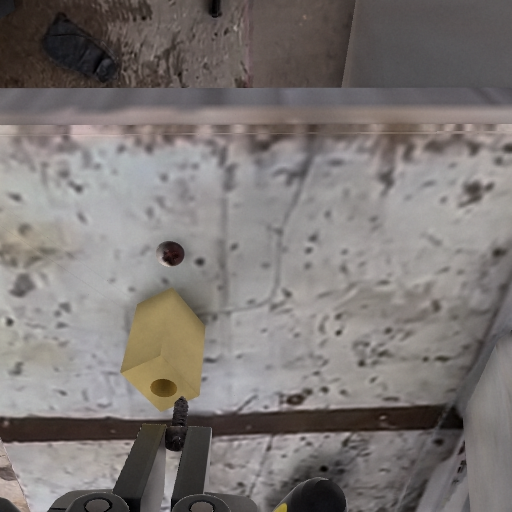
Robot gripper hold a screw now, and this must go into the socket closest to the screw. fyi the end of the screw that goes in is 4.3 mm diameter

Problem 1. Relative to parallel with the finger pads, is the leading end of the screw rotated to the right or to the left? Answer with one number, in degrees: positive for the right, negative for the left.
-2.1

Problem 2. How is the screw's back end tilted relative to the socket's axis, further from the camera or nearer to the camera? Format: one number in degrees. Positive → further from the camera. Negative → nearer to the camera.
-0.5

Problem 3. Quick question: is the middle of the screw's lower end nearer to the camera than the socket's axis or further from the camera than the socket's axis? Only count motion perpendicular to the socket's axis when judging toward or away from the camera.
nearer

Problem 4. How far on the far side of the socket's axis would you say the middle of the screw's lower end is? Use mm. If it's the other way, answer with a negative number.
-2

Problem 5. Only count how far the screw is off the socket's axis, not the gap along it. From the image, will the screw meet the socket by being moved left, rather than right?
Yes

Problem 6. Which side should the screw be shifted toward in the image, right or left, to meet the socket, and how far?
Left, 6 mm
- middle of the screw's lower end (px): [182, 397]
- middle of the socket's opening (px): [163, 388]
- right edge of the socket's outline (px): [177, 389]
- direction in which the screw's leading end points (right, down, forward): [-0.01, -0.56, 0.83]
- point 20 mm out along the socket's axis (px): [154, 443]
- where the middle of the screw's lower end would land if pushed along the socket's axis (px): [183, 385]
